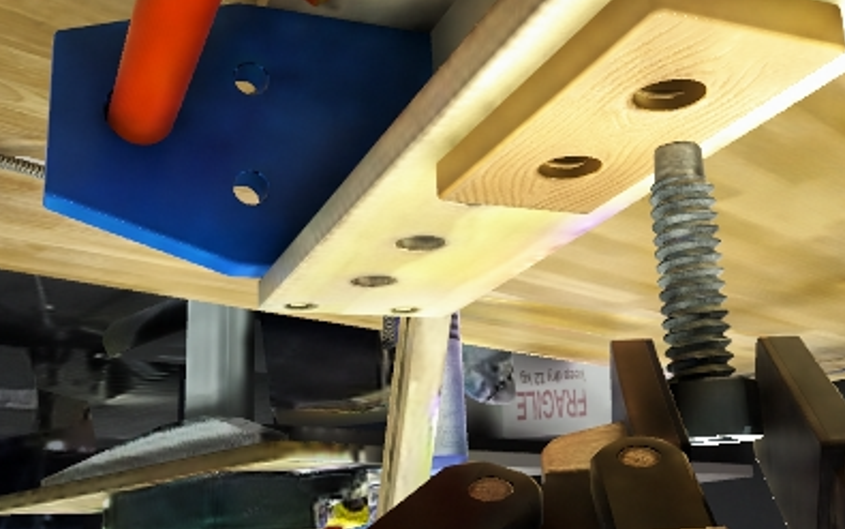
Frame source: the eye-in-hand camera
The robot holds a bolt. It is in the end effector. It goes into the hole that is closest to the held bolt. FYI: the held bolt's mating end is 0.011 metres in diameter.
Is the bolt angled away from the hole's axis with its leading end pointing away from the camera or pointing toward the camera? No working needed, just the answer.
Toward
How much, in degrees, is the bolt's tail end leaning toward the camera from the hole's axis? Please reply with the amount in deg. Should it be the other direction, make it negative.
-1.8
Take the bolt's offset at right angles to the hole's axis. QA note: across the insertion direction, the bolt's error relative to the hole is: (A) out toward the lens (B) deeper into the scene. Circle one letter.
A
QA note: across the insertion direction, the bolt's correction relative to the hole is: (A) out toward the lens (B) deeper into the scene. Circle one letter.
B
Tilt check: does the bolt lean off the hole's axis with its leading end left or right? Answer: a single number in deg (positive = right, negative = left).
1.2
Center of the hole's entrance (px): (669, 96)
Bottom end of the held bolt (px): (676, 147)
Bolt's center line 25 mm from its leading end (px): (691, 286)
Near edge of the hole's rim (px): (667, 80)
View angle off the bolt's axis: 70.3°
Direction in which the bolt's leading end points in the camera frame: [-0.06, -0.96, 0.26]
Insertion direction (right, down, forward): [-0.07, -0.95, 0.29]
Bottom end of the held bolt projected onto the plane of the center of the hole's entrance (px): (669, 91)
